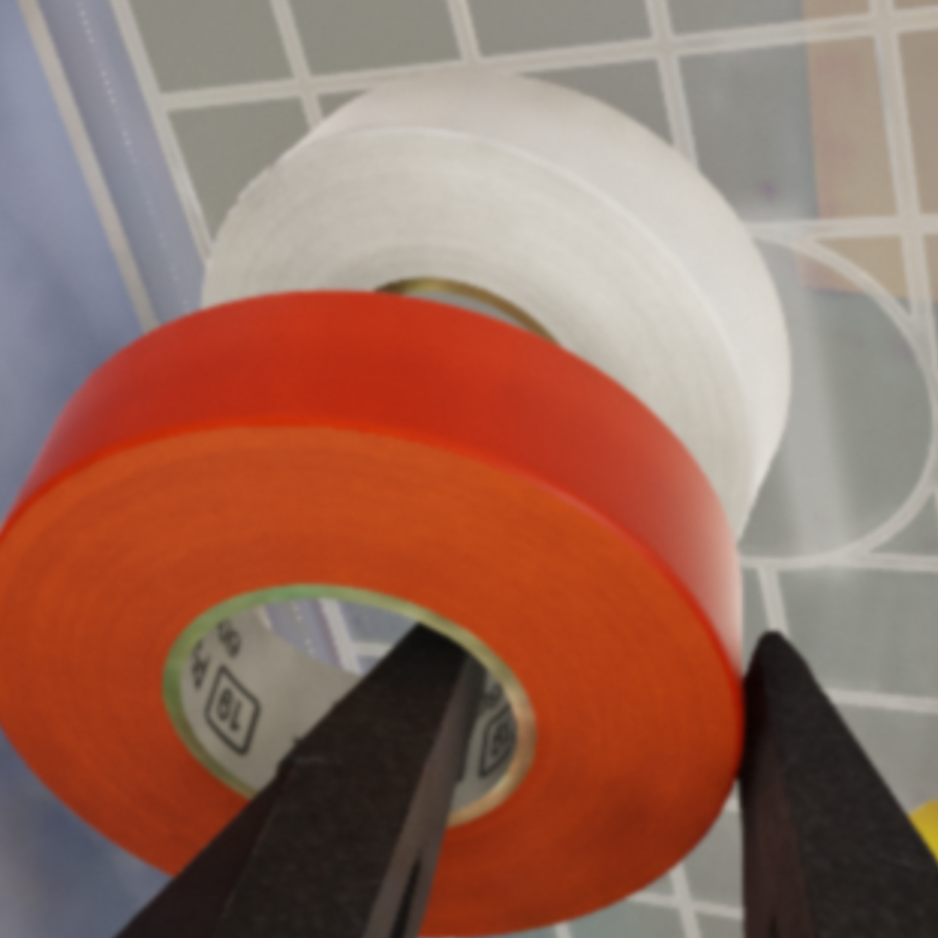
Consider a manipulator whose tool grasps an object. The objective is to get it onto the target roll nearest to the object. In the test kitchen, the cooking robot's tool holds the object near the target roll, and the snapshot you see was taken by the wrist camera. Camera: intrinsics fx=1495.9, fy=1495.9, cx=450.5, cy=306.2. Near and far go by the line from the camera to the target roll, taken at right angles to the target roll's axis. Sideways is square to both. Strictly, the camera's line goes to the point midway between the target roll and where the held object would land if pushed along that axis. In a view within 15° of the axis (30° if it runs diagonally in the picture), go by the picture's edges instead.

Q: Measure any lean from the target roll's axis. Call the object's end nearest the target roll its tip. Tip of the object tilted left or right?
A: Left

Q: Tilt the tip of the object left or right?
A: Right

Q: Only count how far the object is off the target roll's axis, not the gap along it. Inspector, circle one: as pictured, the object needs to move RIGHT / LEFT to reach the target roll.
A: Left

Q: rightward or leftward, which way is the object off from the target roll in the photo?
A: rightward
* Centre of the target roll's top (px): [457, 406]
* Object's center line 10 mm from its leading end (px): [363, 649]
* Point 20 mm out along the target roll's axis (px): [386, 502]
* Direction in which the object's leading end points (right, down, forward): [0.14, -0.58, 0.80]
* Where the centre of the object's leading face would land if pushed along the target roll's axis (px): [490, 420]
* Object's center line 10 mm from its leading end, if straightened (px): [337, 638]
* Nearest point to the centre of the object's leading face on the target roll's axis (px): [344, 559]
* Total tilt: 16 degrees
